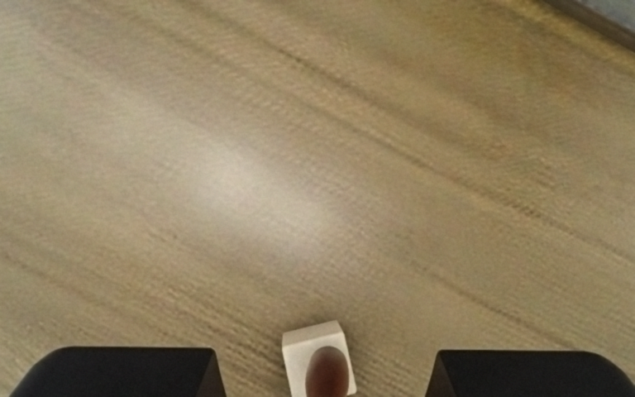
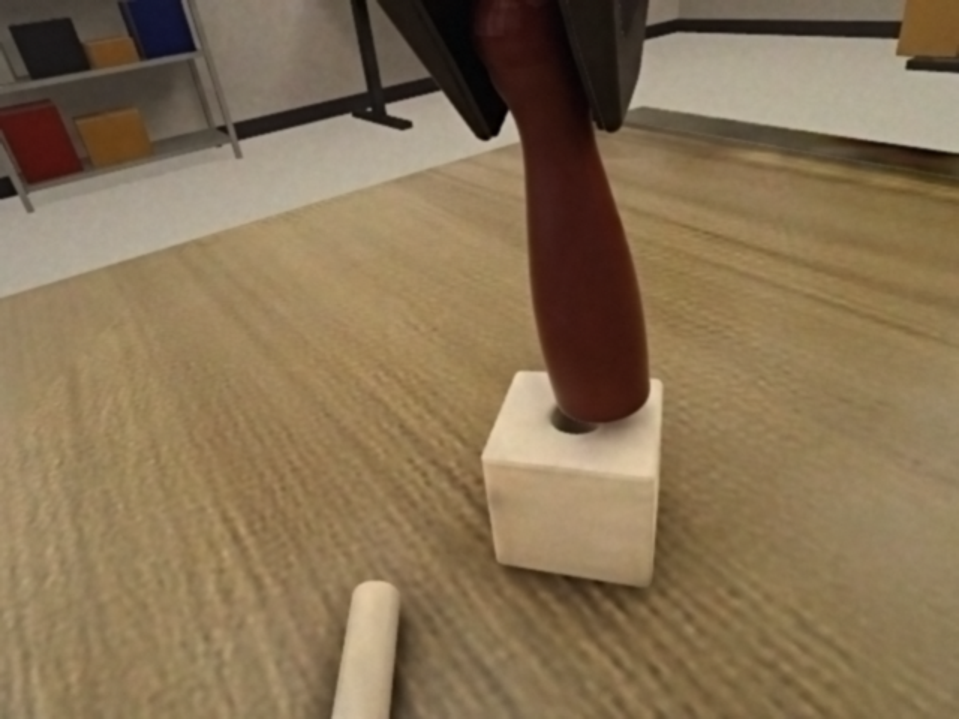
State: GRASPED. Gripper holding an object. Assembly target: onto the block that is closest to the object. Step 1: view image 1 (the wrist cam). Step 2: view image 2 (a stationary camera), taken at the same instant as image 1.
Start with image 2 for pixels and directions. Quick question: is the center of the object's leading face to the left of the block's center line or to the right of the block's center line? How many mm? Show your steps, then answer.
Leading end at x=602, y=395, block at x=576, y=415
Gap along the axis ≈ 3.0 mm
Pushed straight on, it lands at x=602, y=408
Its miss has a component of 26.5 px right
Scale that way ≈ 5.41 px/mm
Offset = 26.5 / 5.41 = 4.9 mm
Final answer: 4.9 mm right
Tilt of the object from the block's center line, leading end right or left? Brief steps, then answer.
Leading end at x=602, y=395
50 mm back along its center line: x=561, y=123
If it were straight, that would be at x=597, y=116
The difference has a component of 36.2 px left
At about 6.99 px/mm, that's 36.2 / 6.99 = 5.2 mm
Its back end leans asin(5.2 / 50) = 6° that way, so its leading end points right
Final answer: right
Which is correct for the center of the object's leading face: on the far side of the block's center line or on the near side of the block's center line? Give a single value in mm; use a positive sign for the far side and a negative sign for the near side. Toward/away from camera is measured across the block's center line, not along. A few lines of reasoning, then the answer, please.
Image 2: leading end at x=602, y=395, block at x=576, y=415
Image 1: leading end at x=328, y=364, block at x=319, y=370
Let g be the gap along the axis, d the offset away from image 2's camera, and s the offset to the right in image 2
s ≈ 4.9 mm
In image 2 it looks 3.5 mm out along the axis: 0.79 g + 0.61 d - 0.02 s = 3.5
In image 1 it looks -1.6 mm out along the axis: 0.31 g - 0.94 d - 0.15 s = -1.6
Solving: g = 3.1 mm, d = 1.9 mm
Final answer: 1.9
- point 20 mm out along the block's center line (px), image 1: x=322, y=385
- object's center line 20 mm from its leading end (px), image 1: x=328, y=381
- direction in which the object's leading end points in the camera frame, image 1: [0.03, 0.01, 1.00]
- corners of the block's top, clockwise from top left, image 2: x=516, y=367, x=663, y=376, x=654, y=477, x=478, y=458
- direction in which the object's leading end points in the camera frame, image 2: [0.22, 0.82, 0.53]
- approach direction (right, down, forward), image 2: [0.11, 0.84, 0.53]
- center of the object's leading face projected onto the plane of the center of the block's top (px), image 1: x=327, y=362
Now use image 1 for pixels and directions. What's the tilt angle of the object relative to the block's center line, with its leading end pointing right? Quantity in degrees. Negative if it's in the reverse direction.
6
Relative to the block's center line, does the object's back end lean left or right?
left
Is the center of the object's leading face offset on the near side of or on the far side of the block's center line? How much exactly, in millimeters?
2.5 mm to the near side
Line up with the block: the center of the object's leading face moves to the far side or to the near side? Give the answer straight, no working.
far side
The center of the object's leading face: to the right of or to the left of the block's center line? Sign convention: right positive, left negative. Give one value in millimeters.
4.6
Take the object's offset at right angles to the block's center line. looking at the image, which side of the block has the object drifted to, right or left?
right
